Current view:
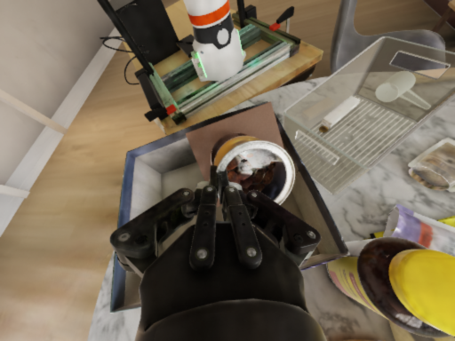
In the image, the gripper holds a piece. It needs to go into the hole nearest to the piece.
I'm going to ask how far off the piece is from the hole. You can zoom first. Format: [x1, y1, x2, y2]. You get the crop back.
[200, 120, 310, 230]
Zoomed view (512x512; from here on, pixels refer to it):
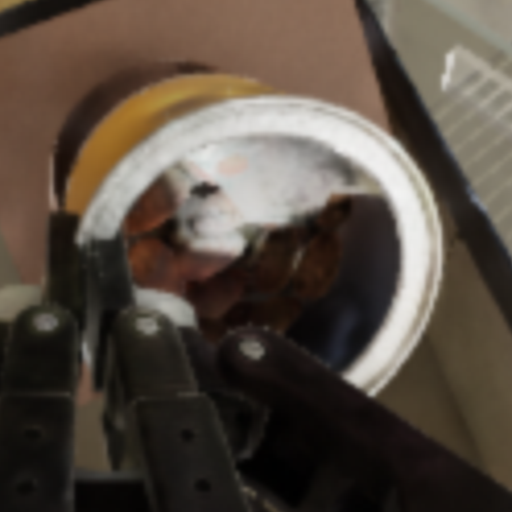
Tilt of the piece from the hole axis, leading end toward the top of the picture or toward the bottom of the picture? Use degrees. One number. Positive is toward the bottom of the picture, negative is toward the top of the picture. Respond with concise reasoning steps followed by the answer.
Leading end at (202, 213)
50 mm back along its center line: (252, 272)
If it were straight, that would be at (235, 251)
The difference has a component of 21.7 px toward the bottom of the picture
At about 4.06 px/mm, that's 21.7 / 4.06 = 5.3 mm
Its tail end leans asin(5.3 / 50) = 6° that way, so its leading end points toward the top of the picture
=> -6
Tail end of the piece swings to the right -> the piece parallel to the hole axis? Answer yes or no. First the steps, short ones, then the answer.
Leading end at (202, 213)
50 mm back along its center line: (252, 272)
If it were straight, that would be at (235, 251)
The difference has a component of 17.8 px to the right
At about 4.14 px/mm, that's 17.8 / 4.14 = 4.3 mm
Its tail end leans asin(4.3 / 50) = 5° that way, so its leading end points to the left
=> No
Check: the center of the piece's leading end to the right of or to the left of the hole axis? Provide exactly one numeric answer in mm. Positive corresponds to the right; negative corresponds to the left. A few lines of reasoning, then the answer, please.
Leading end at (202, 213), hole at (172, 184)
Gap along the axis ≈ 35.5 mm
Pushed straight in, it lands at (187, 195)
Its miss has a component of 14.5 px to the right
Scale that way ≈ 2.85 px/mm
Offset = 14.5 / 2.85 = 5.1 mm
=> 5.1
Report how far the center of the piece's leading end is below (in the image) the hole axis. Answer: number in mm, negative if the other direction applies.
3.8
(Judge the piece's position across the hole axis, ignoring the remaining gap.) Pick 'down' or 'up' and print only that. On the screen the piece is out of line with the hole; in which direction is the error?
down
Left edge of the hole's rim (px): (48, 185)
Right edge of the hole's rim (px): (294, 183)
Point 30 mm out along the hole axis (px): (184, 198)
